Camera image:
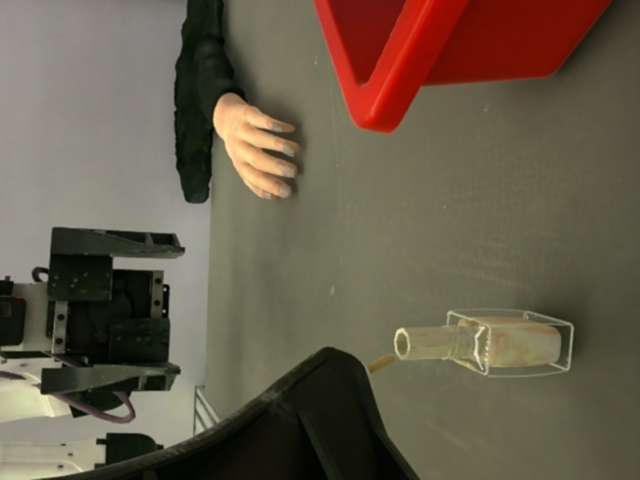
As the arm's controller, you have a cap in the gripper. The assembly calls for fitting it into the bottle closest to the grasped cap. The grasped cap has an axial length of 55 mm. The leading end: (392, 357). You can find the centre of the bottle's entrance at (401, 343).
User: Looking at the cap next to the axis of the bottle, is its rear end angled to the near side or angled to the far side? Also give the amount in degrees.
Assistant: near side, 32°
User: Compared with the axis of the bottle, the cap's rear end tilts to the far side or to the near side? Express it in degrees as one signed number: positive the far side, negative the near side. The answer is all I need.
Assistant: -32
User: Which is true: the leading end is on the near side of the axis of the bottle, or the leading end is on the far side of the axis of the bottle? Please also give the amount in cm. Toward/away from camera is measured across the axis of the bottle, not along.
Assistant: far side, 0.2 cm
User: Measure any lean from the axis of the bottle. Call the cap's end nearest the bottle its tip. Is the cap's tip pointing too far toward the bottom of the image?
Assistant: No
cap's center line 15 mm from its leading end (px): (371, 368)
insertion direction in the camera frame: [0.93, 0.04, 0.35]
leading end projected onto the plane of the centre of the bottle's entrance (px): (399, 356)
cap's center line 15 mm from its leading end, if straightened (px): (353, 358)
